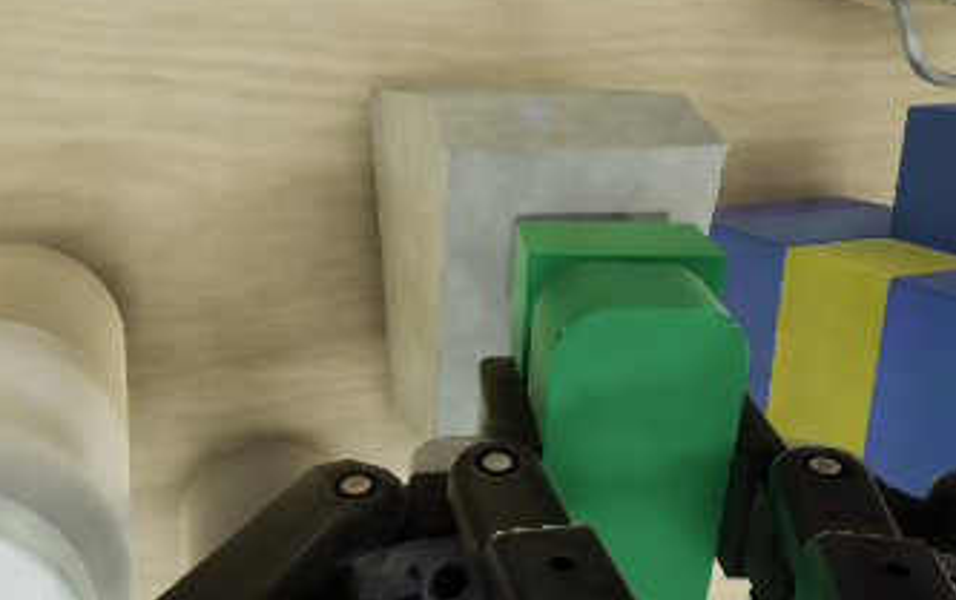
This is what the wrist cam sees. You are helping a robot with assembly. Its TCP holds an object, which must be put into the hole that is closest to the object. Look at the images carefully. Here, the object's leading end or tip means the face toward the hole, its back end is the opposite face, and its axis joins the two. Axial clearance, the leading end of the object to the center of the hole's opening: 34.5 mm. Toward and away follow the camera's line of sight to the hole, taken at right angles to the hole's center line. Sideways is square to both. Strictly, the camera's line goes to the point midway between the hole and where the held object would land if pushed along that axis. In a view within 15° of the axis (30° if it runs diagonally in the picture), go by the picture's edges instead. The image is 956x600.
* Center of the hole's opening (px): (572, 344)
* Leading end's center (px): (590, 388)
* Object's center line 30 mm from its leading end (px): (621, 467)
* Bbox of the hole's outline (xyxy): [490, 210, 670, 457]
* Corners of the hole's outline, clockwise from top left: (512, 214), (670, 210), (621, 451), (490, 457)
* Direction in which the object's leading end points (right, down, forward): [-0.01, -0.45, 0.89]
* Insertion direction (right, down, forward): [-0.11, -0.62, 0.78]
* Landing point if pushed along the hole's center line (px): (552, 292)
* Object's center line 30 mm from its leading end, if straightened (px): (635, 498)
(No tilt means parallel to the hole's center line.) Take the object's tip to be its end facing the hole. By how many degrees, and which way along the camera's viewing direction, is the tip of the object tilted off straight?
13° away from the camera
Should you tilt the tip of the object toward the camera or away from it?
toward
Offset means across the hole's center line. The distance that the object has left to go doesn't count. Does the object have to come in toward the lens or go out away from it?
out
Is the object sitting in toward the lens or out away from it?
in
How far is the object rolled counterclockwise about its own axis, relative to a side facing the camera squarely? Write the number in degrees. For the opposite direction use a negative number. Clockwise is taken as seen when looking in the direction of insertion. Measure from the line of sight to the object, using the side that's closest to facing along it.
-23
